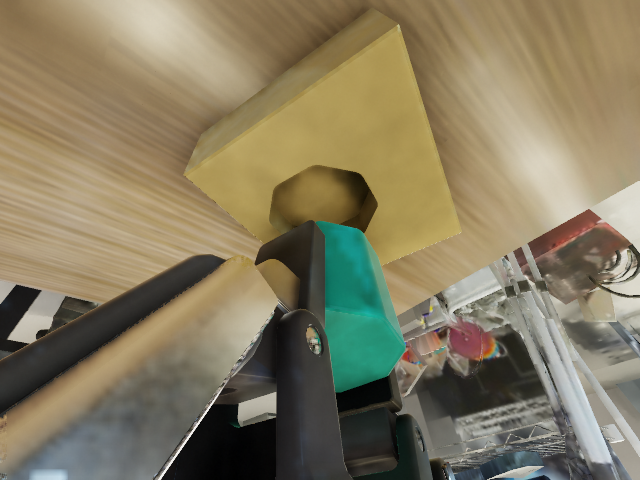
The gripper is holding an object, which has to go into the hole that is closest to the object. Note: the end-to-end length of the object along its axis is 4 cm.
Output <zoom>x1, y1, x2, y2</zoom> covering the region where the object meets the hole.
<zoom>140, 100, 480, 440</zoom>
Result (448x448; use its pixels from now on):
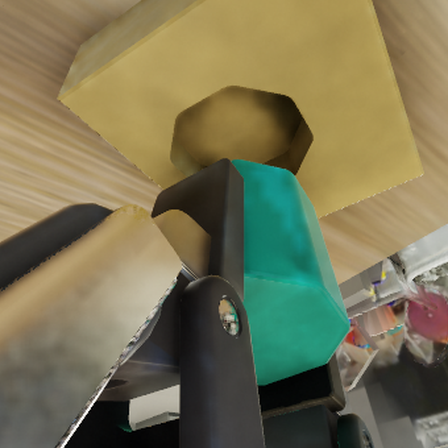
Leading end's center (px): [246, 215]
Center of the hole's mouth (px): [241, 148]
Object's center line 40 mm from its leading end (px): [252, 340]
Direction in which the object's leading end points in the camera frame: [-0.01, -0.57, 0.82]
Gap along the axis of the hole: 10.0 mm
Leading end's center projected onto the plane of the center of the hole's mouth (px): [242, 190]
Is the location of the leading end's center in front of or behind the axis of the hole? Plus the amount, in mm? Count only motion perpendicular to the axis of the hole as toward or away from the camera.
Behind, 17.3 mm
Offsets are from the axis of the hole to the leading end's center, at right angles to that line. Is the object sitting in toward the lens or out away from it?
out
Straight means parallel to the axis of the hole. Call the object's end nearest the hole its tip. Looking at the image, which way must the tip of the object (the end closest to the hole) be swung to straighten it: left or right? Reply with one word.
left
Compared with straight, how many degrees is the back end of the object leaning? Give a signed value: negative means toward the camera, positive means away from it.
-12°
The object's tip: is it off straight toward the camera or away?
Away, by 12°.
